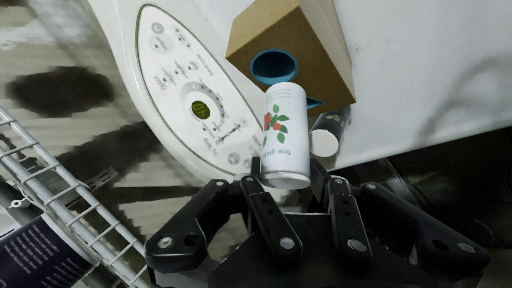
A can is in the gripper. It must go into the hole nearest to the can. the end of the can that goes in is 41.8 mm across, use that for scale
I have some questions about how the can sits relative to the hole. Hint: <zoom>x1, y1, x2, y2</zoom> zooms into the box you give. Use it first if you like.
<zoom>190, 20, 370, 200</zoom>
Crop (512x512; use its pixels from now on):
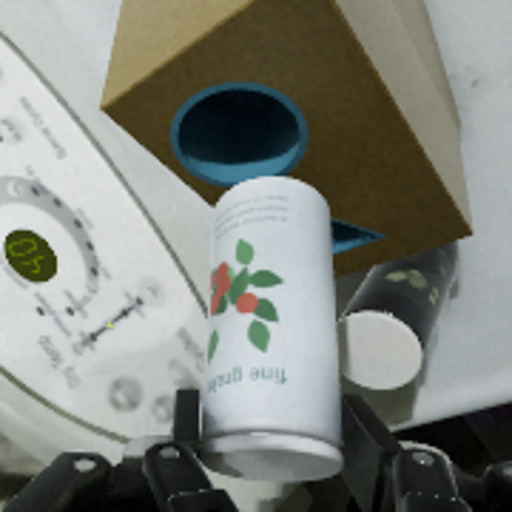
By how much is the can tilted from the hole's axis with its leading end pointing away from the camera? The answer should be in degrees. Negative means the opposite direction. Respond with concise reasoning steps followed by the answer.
Leading end at (270, 214)
50 mm back along its center line: (268, 339)
If it were straight, that would be at (267, 339)
The difference has a component of 0.1 px closer to the camera
At about 1.38 px/mm, that's 0.1 / 1.38 = 0.1 mm
Its tail end leans asin(0.1 / 50) = 0° that way
=> 0
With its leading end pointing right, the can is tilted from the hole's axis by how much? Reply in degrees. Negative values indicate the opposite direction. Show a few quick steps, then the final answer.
Leading end at (270, 214)
50 mm back along its center line: (268, 339)
If it were straight, that would be at (267, 339)
The difference has a component of 1.3 px right
At about 3.14 px/mm, that's 1.3 / 3.14 = 0.4 mm
Its tail end leans asin(0.4 / 50) = 0° that way
=> 0
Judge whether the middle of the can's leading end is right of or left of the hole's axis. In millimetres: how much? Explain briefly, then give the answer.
Leading end at (270, 214), hole at (238, 141)
Gap along the axis ≈ 21.3 mm
Pushed straight in, it lands at (272, 168)
Its miss has a component of 35.2 px right
Scale that way ≈ 2.76 px/mm
Offset = 35.2 / 2.76 = 12.8 mm
=> right, 12.8 mm
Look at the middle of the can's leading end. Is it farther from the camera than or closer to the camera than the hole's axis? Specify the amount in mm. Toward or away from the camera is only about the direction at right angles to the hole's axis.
farther, 13.6 mm
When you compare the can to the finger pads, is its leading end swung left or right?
right
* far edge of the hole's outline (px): (237, 183)
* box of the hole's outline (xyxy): [178, 89, 299, 183]
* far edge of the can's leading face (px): (267, 248)
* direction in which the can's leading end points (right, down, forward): [0.08, -0.91, 0.41]
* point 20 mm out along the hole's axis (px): (235, 185)
